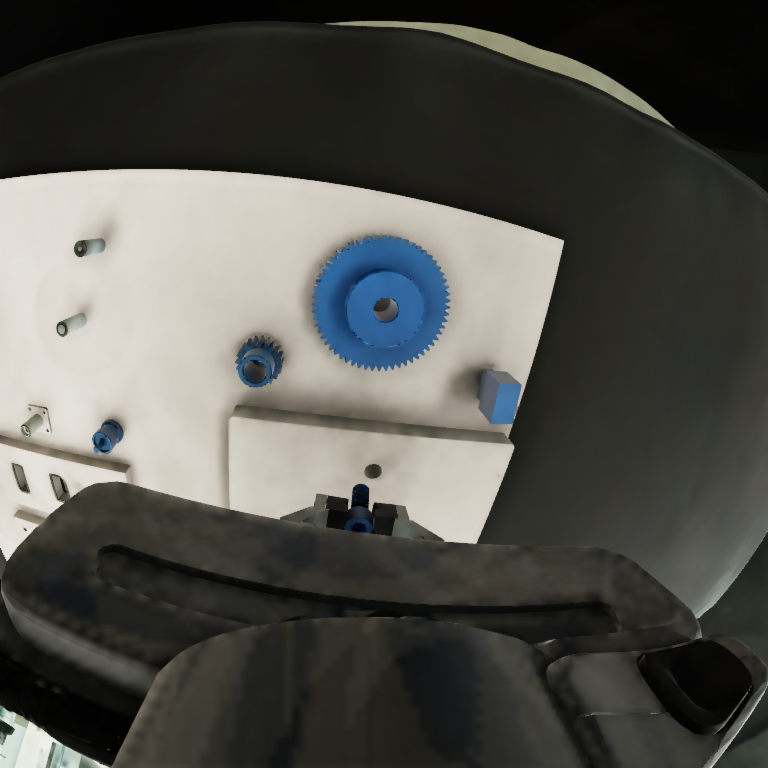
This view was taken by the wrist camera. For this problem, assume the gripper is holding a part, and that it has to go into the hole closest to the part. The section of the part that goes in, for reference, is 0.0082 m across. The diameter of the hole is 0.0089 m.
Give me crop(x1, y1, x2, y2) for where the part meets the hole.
crop(290, 440, 400, 550)
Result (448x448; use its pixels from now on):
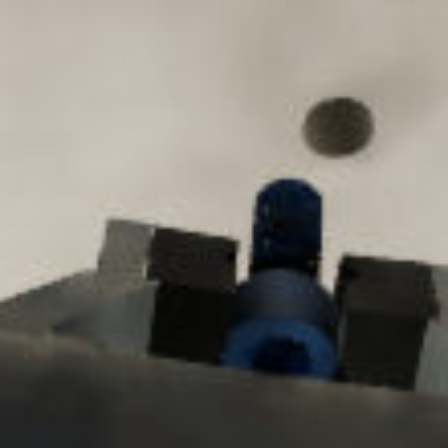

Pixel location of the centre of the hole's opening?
(338, 128)

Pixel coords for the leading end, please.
(288, 202)

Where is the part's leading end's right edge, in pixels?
(323, 199)

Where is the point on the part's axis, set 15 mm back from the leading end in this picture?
(282, 282)

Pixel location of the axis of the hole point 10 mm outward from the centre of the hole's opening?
(347, 174)

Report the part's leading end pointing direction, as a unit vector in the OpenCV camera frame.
[0.00, -0.37, 0.93]

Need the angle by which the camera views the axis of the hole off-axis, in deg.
35

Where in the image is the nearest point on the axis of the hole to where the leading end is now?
(350, 189)

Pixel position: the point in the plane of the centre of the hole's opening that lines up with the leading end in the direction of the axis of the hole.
(280, 141)

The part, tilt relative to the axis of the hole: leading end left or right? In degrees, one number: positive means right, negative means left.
+8

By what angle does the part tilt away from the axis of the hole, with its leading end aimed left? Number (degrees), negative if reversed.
-8

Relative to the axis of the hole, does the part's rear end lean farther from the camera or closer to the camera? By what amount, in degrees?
1 deg closer

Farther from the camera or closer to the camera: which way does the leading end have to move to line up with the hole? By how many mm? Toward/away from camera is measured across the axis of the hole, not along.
0.5 mm closer
